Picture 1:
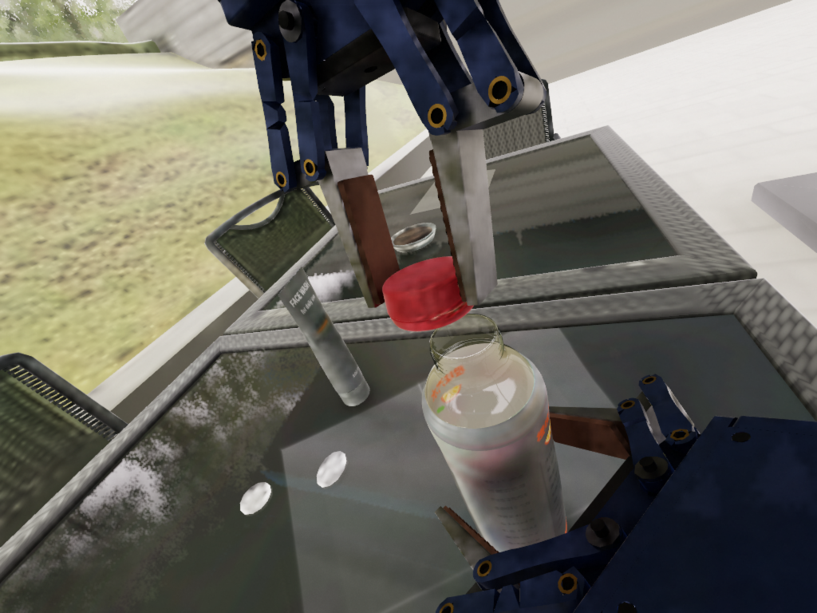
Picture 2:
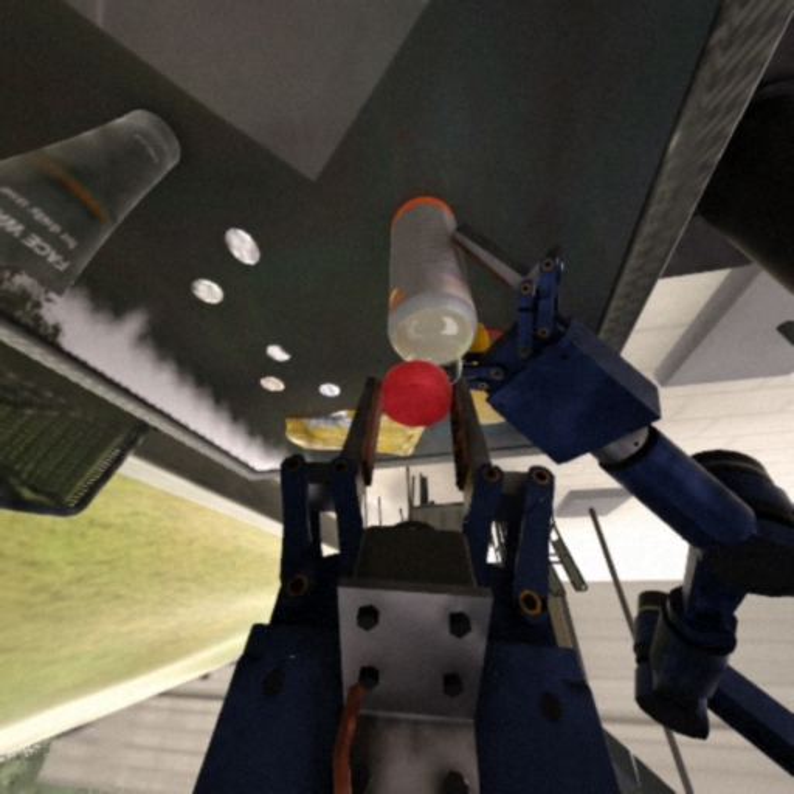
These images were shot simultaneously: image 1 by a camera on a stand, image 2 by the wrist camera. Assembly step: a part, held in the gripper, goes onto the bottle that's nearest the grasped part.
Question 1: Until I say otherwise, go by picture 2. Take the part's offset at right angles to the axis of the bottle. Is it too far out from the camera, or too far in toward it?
Too far in toward the camera, 4.9 mm.
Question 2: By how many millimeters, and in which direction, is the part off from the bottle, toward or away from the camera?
4.9 mm toward the camera
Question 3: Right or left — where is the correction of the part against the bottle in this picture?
Right
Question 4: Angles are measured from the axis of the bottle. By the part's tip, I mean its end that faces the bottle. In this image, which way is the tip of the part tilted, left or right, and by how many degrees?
Right, 2 degrees
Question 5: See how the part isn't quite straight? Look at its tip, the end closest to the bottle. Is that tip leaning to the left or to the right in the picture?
Right
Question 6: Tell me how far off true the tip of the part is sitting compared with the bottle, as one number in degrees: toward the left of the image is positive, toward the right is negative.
-2°
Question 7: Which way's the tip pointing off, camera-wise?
Away from the camera.
